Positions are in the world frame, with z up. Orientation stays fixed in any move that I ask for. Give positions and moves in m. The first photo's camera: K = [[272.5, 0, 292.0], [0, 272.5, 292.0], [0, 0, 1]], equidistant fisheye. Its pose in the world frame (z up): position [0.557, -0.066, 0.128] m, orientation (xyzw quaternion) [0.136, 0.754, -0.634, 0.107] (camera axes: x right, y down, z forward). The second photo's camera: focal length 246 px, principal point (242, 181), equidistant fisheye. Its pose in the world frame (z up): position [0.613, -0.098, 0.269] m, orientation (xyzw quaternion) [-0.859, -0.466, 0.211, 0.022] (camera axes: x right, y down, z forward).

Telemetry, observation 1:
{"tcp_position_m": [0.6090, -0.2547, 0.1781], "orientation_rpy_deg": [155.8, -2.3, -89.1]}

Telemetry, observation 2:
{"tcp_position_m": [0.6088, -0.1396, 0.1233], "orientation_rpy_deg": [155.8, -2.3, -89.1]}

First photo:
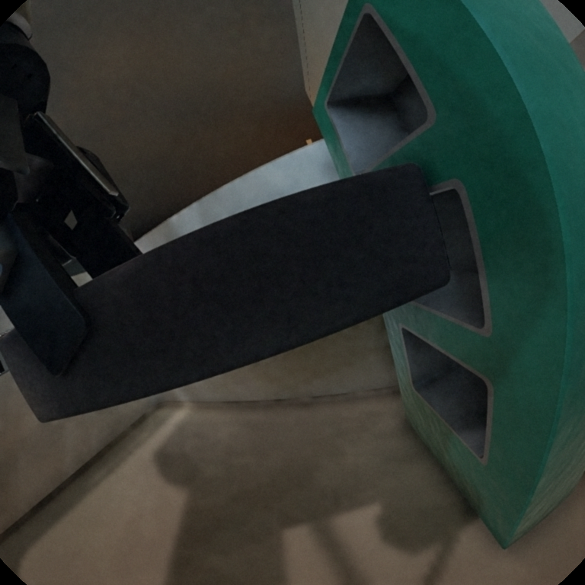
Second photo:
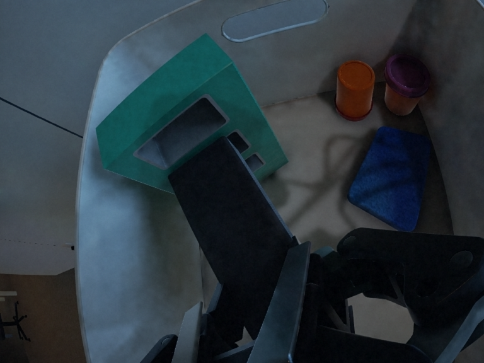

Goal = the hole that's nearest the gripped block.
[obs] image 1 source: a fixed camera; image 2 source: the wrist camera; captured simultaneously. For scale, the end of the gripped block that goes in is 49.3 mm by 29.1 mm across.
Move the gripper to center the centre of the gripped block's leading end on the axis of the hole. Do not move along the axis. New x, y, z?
[0.6088, -0.1332, 0.1137]

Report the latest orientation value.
[155.8, -2.3, -89.1]

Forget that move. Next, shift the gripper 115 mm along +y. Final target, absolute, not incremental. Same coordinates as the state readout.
[0.6088, -0.0246, 0.1233]
